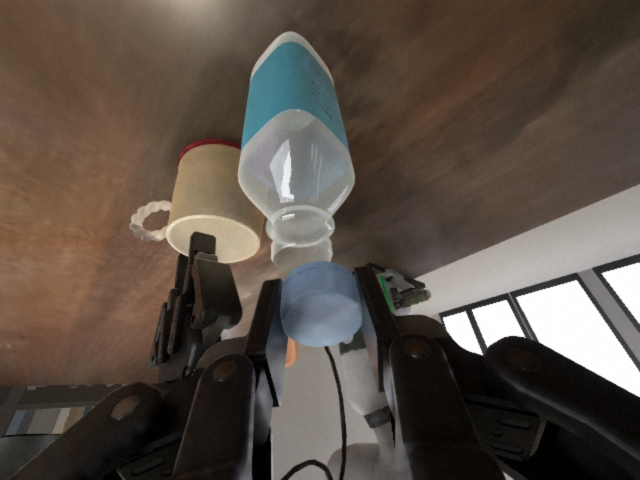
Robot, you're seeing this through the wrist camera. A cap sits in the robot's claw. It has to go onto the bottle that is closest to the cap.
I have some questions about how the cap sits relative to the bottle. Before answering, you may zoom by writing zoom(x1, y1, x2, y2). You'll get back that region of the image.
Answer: zoom(270, 220, 430, 380)
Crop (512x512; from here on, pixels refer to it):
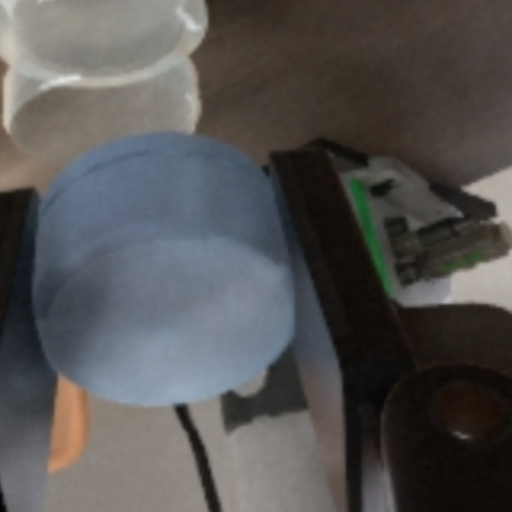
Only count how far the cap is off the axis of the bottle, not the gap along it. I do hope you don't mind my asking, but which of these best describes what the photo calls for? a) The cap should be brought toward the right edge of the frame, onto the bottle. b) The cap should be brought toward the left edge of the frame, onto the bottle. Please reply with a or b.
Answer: b
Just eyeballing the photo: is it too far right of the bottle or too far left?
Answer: It's too far right.
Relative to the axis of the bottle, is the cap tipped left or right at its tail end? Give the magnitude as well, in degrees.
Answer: left, 1°
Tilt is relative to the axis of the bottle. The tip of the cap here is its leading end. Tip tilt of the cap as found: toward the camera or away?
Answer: As found, the tip is tilted 24° away from the camera.
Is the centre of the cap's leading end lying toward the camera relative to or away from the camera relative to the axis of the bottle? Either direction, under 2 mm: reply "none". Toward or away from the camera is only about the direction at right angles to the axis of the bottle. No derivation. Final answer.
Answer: none
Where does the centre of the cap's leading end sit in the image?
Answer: (158, 226)
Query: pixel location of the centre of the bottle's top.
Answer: (103, 124)
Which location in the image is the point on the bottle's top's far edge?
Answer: (108, 168)
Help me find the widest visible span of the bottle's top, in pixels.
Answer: 197 px
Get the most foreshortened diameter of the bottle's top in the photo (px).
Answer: 95 px
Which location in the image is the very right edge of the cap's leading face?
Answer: (280, 217)
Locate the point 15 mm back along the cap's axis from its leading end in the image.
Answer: (167, 322)
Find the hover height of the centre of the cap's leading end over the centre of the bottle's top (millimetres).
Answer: 15.2 mm
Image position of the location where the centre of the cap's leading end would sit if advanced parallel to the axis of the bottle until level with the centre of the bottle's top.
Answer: (149, 121)
